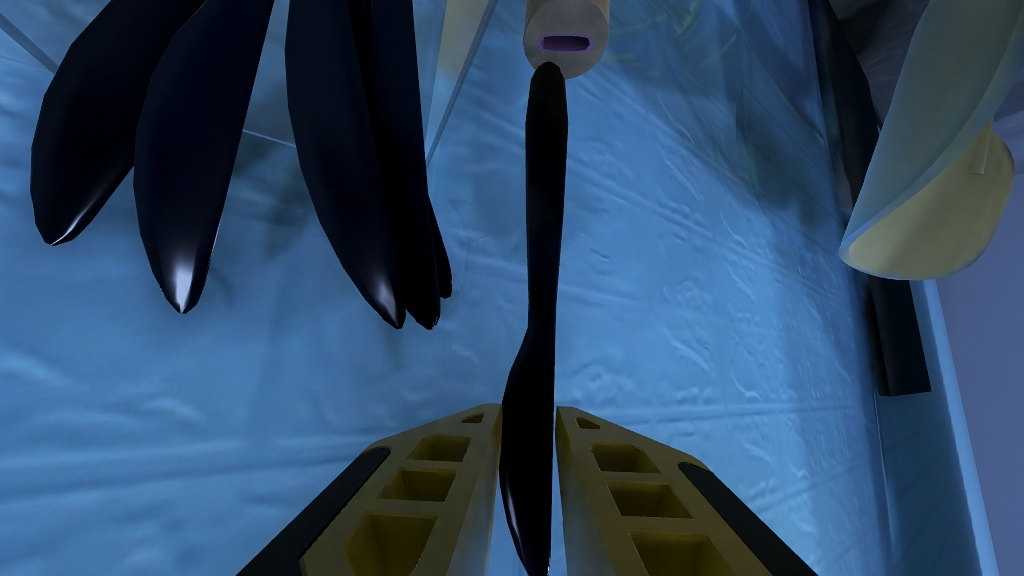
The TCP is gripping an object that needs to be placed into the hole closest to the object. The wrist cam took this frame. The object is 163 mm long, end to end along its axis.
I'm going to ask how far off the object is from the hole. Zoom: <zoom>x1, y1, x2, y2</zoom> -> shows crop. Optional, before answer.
<zoom>420, 0, 670, 250</zoom>
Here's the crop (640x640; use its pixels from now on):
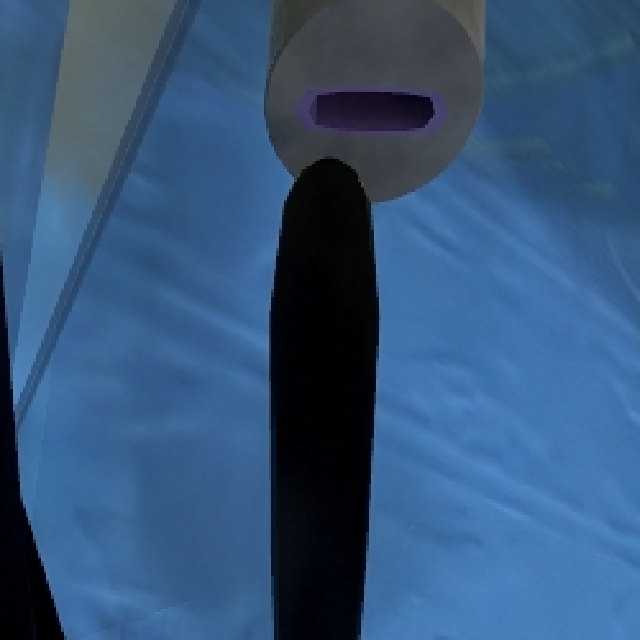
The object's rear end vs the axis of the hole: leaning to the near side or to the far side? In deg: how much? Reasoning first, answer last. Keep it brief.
Leading end at [329, 165]
50 mm back along its center line: [309, 549]
If it were straight, that would be at [311, 525]
The difference has a component of 28.0 px to the far side
At about 3.79 px/mm, that's 28.0 / 3.79 = 7.4 mm
Its rear end leans asin(7.4 / 50) = 9° that way, so its leading end points to the near side
=> 9° to the far side
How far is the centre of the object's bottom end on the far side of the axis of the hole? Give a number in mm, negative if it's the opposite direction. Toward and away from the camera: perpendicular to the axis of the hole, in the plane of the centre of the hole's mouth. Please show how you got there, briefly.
Leading end at [329, 165], hole at [371, 111]
Gap along the axis ≈ 7.7 mm
Pushed straight in, it lands at [331, 116]
Its miss has a component of 3.2 px to the far side
Scale that way ≈ 7.64 px/mm
Offset = 3.2 / 7.64 = 0.4 mm
=> 0.4
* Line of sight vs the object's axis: 50°
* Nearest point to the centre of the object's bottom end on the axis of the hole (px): [369, 161]
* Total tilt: 9°
